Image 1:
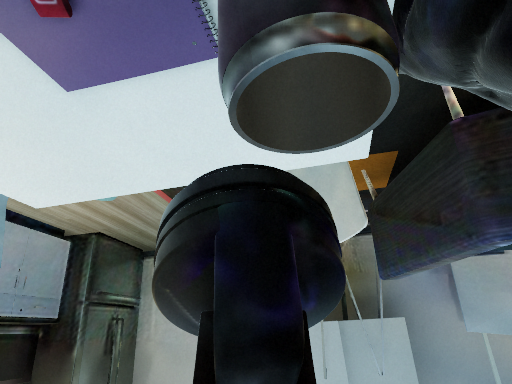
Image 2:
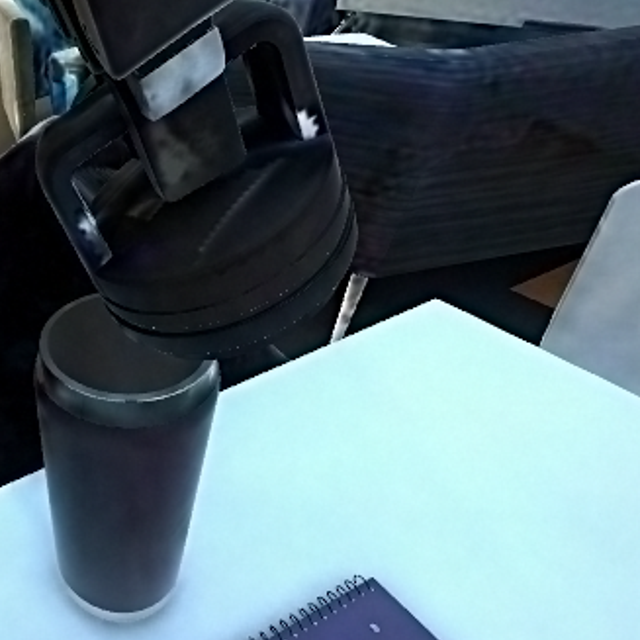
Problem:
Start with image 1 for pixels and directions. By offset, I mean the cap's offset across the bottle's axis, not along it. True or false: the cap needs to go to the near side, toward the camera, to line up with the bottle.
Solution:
True
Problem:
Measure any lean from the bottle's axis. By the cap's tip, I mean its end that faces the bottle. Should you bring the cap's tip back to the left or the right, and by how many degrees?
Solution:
The right, 3°
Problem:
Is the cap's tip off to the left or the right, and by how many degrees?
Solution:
The left, 3°
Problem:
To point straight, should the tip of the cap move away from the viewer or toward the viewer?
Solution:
toward
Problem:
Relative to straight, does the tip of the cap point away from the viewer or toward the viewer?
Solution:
away
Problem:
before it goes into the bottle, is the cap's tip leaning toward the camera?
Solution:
no
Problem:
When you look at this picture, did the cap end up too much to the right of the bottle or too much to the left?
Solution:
left
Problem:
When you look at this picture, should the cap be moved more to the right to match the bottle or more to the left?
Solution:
right
